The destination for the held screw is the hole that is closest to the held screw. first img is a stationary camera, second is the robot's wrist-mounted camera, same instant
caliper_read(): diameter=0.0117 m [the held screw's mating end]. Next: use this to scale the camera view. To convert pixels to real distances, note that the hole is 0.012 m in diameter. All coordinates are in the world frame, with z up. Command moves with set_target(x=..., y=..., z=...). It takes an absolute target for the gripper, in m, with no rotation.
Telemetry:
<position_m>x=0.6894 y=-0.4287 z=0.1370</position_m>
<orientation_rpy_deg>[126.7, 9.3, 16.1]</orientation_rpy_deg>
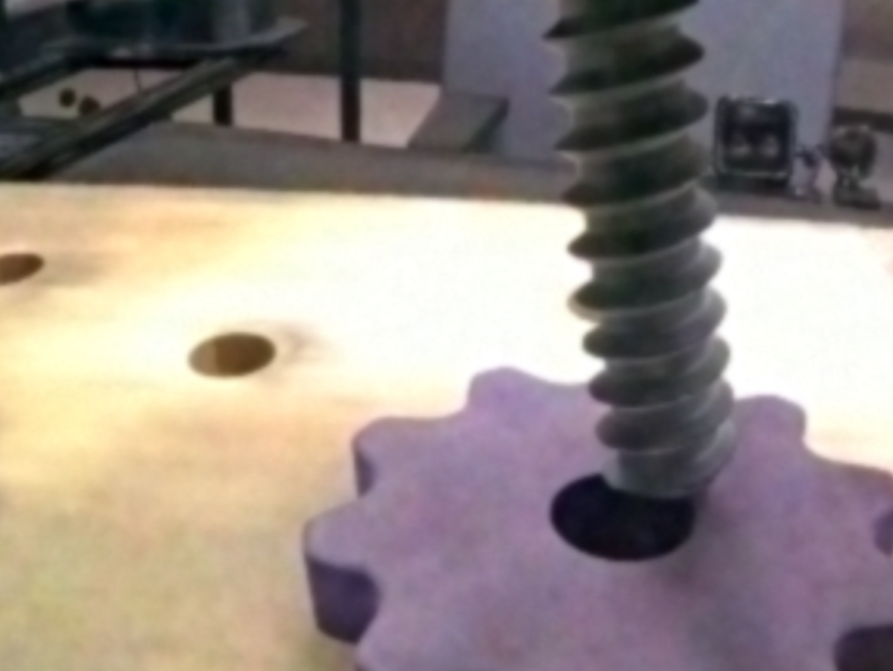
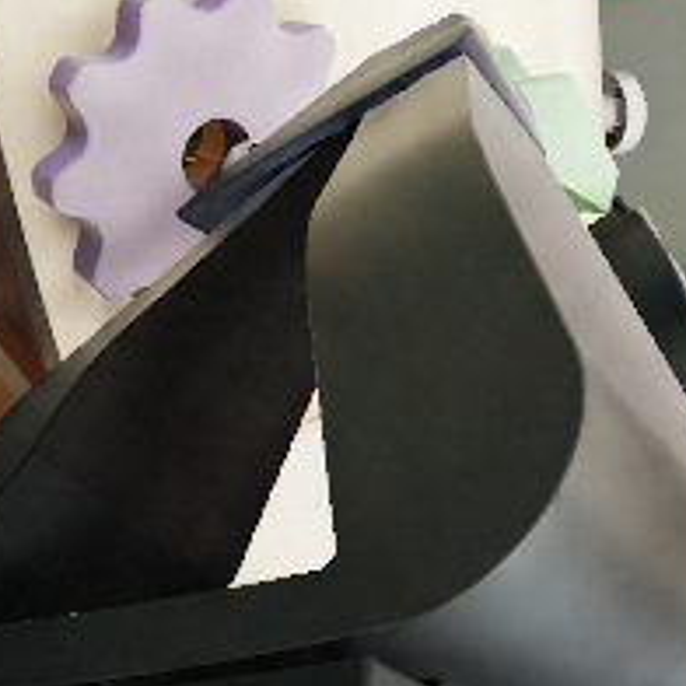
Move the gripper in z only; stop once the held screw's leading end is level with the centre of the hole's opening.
set_target(x=0.6894, y=-0.4287, z=0.1352)
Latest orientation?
[126.7, 9.3, 16.1]
